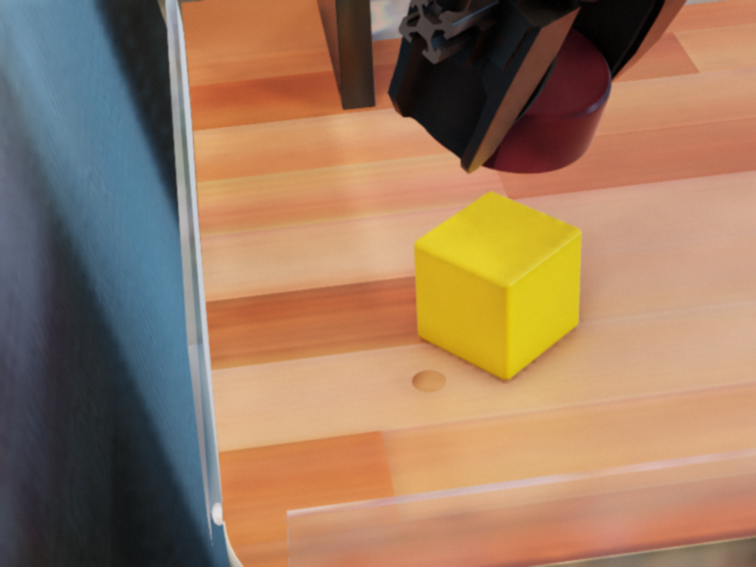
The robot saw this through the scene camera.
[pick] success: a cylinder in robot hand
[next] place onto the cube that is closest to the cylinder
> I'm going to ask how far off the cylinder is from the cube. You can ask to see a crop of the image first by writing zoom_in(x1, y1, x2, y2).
zoom_in(270, 0, 620, 350)
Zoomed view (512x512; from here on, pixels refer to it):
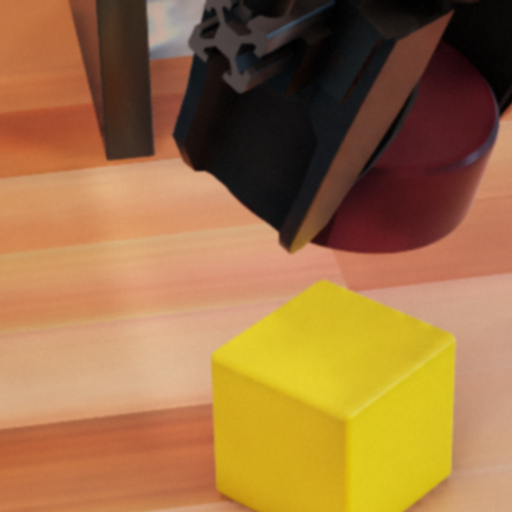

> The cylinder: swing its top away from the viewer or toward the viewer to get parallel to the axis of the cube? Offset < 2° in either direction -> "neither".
away

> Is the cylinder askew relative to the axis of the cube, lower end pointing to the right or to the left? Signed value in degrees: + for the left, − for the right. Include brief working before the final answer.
Lower end at x=338, y=169
10 mm back along its center line: x=354, y=117
If it were straight, that would be at x=338, y=111
The difference has a component of 16.2 px to the right
At about 6.63 px/mm, that's 16.2 / 6.63 = 2.4 mm
Its top leans asin(2.4 / 10) = 14° that way, so its lower end points to the left
=> 14

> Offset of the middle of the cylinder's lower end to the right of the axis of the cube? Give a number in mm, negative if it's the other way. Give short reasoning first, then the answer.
Lower end at x=338, y=169, cube at x=332, y=342
Gap along the axis ≈ 33.5 mm
Pushed straight on, it lands at x=339, y=348
Its miss has a component of 6.6 px to the right
Scale that way ≈ 6.14 px/mm
Offset = 6.6 / 6.14 = 1.1 mm
=> 1.1

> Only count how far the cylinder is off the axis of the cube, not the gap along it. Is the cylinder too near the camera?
Yes

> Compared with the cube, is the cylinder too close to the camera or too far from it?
Too close

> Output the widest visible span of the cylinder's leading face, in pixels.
272 px

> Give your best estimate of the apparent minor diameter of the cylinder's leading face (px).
162 px

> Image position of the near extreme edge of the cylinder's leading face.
x=334, y=255

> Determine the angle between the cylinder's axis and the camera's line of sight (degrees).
54°

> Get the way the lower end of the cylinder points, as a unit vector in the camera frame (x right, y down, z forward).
[-0.19, 0.70, 0.69]

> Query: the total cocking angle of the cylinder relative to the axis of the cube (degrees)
16°

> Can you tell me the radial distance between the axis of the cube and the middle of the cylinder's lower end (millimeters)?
2.1 mm
